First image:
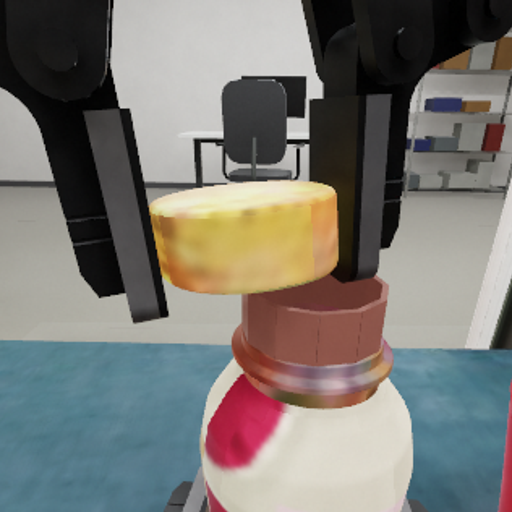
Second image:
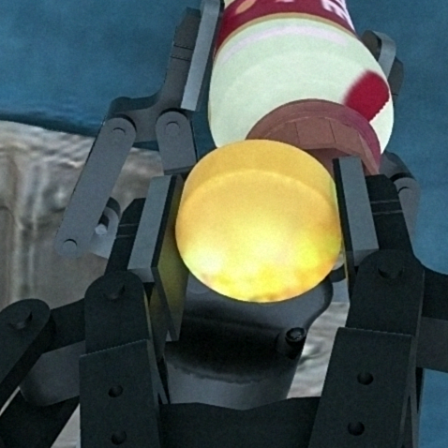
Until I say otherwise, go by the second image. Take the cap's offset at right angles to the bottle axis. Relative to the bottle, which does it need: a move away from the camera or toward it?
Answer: away

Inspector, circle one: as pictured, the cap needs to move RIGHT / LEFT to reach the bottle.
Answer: Right

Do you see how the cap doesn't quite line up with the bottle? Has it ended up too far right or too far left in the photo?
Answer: It's ended up too far left.

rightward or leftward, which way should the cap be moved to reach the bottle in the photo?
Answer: rightward

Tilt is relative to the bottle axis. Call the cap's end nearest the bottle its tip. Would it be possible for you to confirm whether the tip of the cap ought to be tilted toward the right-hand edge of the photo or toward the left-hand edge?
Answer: It ought to be tilted toward the left-hand edge.

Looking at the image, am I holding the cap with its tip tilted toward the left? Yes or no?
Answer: No

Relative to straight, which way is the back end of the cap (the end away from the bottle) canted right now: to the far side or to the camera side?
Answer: Camera side

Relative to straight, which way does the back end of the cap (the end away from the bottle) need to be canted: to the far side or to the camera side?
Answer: Far side
